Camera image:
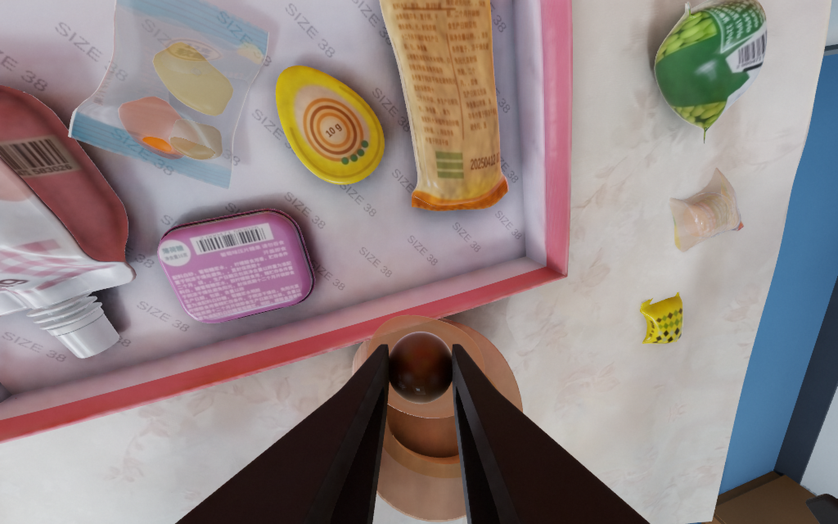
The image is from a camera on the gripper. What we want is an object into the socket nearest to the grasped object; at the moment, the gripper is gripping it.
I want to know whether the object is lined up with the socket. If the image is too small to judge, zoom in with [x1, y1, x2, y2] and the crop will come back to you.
[300, 214, 610, 524]
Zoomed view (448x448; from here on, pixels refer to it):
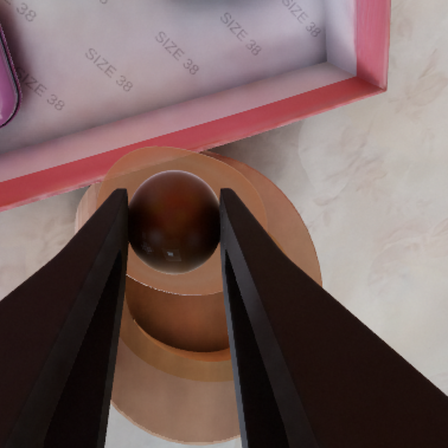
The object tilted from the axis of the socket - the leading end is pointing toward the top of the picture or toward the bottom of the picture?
up
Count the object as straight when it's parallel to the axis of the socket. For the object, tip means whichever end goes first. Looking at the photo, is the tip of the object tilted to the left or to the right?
To the right.
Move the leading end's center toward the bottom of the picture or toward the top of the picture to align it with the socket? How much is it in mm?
19.3 mm down
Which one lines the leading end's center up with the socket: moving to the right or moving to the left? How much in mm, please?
12.1 mm right
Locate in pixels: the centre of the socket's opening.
(204, 281)
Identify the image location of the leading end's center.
(180, 214)
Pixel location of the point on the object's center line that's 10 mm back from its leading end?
(180, 216)
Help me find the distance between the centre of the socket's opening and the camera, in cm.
14.7 cm
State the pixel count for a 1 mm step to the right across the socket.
3.0
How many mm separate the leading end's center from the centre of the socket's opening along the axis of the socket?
21.0 mm
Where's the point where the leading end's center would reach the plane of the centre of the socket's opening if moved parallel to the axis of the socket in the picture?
(167, 217)
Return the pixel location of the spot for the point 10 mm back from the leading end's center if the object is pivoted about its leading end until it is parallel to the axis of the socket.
(188, 212)
